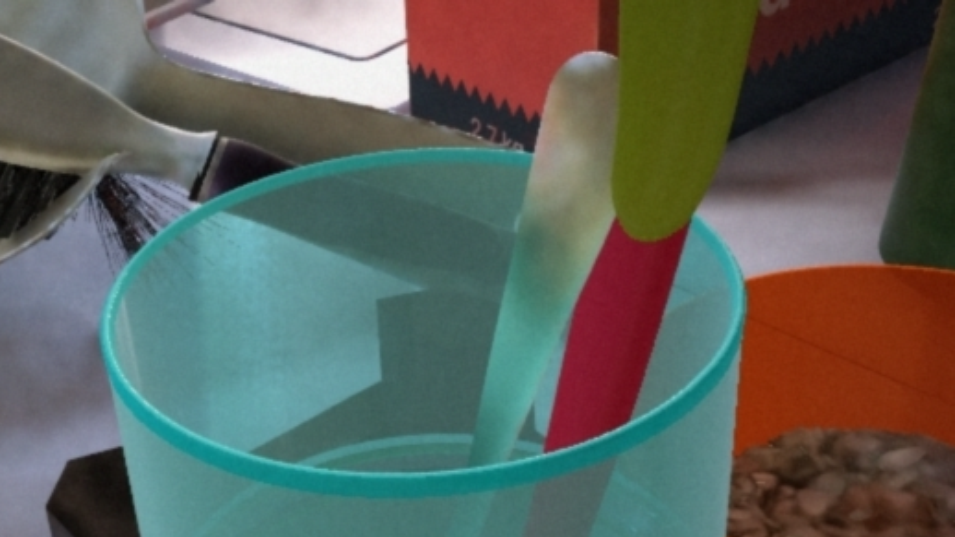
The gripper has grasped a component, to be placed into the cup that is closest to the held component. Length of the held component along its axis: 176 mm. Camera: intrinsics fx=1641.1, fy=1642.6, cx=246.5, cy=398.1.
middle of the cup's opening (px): (414, 288)
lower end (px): (634, 239)
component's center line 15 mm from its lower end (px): (667, 129)
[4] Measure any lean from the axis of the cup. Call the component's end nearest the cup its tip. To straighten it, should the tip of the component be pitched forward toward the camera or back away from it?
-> The tip should be pitched back away from the camera.
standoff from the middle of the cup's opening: 6.0 mm
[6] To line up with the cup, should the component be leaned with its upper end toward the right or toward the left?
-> Its upper end should be leaned toward the left.
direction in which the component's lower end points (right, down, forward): [-0.18, 0.88, 0.45]
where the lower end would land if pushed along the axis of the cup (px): (633, 279)
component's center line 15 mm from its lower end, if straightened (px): (637, 133)
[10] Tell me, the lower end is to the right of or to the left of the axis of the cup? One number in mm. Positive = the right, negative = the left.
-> 28.8
